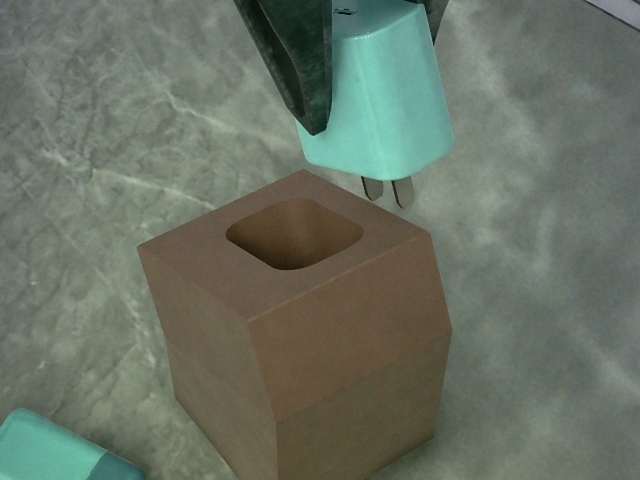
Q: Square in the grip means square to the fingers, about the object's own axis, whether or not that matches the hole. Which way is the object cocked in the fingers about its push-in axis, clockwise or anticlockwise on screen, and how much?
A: anticlockwise, 11°

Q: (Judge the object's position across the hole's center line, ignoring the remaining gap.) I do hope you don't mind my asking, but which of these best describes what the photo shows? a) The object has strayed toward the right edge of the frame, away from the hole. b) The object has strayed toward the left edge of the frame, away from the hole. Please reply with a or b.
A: a

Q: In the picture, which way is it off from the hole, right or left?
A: right

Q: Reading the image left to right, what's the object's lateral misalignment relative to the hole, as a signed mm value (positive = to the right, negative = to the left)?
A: +29 mm

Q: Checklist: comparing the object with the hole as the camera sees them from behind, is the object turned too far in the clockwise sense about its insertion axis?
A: No

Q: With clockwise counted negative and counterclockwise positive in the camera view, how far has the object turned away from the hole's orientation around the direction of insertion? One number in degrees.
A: +12°

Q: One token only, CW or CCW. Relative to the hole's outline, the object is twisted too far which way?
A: CCW
